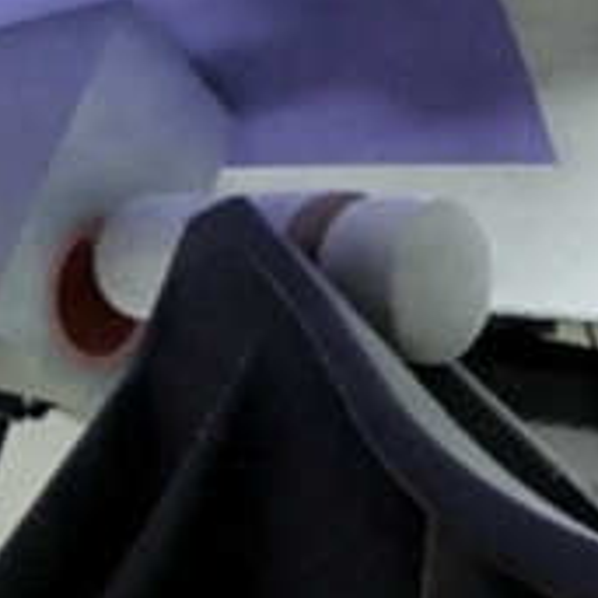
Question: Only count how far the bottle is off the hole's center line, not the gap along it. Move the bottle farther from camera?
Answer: No
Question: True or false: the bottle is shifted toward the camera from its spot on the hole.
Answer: False
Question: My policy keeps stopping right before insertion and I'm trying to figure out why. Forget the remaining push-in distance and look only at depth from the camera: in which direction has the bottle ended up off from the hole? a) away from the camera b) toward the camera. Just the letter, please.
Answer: a
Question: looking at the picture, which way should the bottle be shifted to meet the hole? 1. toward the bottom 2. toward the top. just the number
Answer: 1
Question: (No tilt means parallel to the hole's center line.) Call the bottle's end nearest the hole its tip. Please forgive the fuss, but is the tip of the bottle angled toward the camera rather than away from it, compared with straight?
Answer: No
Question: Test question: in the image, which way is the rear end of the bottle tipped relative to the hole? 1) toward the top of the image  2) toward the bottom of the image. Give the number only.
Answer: 2
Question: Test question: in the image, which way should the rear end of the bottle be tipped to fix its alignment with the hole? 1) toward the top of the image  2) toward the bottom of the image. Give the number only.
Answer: 1
